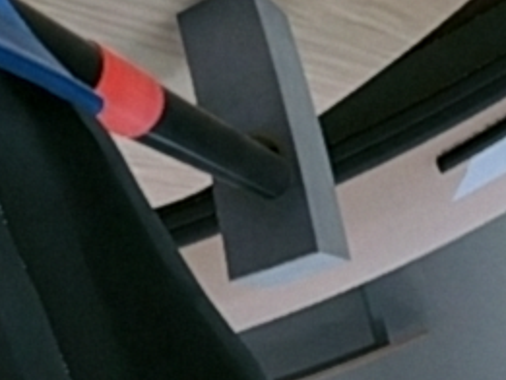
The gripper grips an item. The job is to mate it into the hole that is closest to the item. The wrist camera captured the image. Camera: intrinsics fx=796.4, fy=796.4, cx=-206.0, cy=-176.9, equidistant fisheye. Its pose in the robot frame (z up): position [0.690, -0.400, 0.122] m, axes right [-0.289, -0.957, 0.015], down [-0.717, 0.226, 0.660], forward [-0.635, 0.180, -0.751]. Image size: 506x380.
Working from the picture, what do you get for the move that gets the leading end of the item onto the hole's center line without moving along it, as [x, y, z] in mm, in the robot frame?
[-2.4, 3.7, -8.0]

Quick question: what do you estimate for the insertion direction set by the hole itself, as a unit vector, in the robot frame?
[-0.84, -0.54, 0.00]

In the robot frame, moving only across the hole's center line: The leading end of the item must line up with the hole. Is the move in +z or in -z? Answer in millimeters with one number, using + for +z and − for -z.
-8.0

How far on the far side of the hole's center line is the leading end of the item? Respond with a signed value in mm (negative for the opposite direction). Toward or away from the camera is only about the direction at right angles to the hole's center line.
-9.0

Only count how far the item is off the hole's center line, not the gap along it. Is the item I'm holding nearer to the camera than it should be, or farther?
It's nearer than it should be.

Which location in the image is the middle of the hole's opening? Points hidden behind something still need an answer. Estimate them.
(255, 162)

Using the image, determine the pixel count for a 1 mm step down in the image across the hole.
3.8

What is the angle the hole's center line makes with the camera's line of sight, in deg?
23°

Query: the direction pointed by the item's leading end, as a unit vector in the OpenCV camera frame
[0.75, 0.49, 0.44]

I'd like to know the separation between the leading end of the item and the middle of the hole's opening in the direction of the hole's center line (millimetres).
4.2 mm

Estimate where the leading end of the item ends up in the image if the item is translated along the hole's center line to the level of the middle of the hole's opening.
(278, 181)

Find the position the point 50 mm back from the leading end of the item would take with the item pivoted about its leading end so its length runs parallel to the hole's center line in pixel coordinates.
(197, 142)

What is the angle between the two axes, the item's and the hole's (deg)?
1°
